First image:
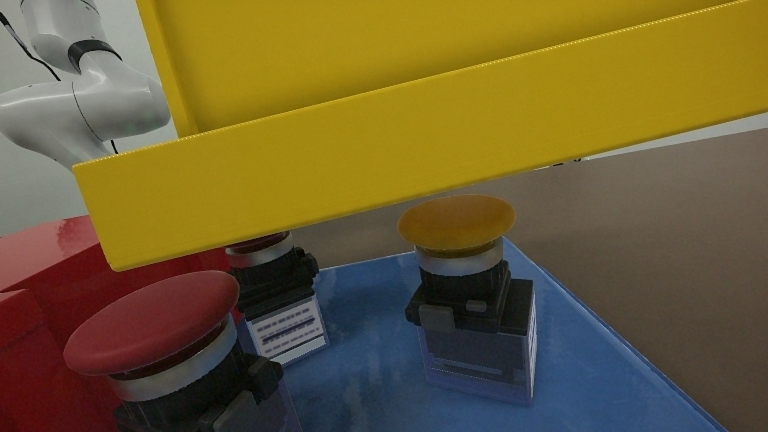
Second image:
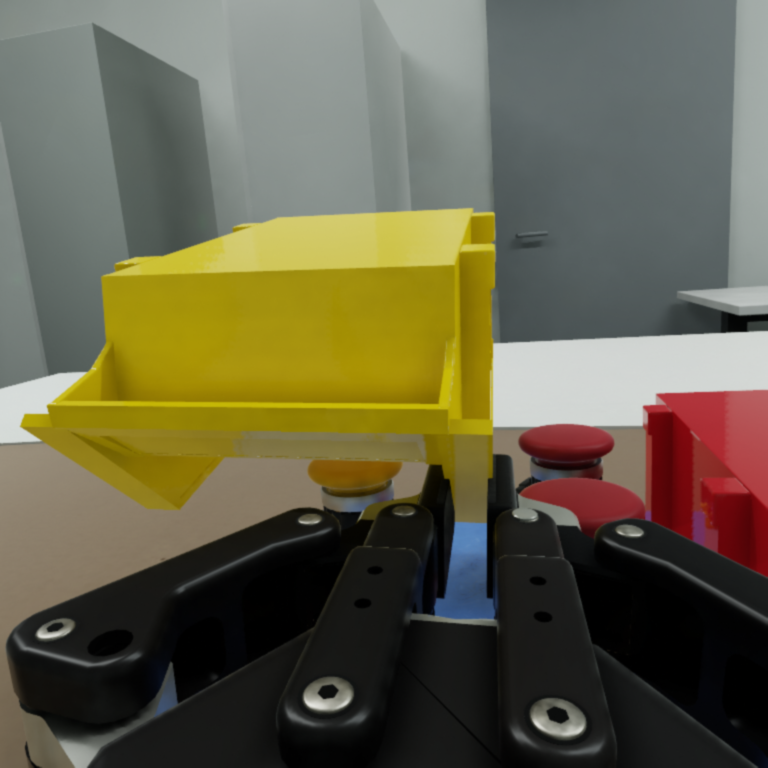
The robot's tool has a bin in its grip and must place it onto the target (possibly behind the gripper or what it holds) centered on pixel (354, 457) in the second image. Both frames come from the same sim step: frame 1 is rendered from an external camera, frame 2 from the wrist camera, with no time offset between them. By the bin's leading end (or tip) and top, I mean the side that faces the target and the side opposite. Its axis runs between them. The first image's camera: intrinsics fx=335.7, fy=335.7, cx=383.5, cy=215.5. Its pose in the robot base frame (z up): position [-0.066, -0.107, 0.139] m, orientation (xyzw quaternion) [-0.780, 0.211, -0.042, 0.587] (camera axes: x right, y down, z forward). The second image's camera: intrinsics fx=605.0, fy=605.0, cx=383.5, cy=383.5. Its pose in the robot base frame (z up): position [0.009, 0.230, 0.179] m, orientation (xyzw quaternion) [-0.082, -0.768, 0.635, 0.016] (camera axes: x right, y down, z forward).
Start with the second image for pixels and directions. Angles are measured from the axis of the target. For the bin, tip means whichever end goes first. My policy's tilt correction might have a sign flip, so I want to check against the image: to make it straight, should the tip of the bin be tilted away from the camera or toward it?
The tip should be tilted toward the camera.

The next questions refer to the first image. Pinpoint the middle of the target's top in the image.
(452, 207)

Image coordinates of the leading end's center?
(439, 165)

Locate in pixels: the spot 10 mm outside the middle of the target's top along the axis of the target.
(449, 179)

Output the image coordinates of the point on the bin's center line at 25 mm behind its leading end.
(423, 88)

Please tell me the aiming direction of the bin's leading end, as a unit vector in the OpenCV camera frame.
[0.24, 0.96, 0.15]

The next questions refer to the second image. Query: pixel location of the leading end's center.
(357, 420)

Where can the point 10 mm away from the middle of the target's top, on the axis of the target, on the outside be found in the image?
(352, 434)

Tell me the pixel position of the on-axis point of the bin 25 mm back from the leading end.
(353, 363)

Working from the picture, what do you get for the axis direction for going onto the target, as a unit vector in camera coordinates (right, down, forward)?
[0.08, 0.98, 0.19]

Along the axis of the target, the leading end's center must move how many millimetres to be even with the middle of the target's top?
15.4 mm

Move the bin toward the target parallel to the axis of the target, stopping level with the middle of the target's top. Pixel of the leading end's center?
(361, 456)

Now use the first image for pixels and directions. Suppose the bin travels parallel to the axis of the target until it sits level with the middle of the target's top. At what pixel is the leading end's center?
(445, 210)
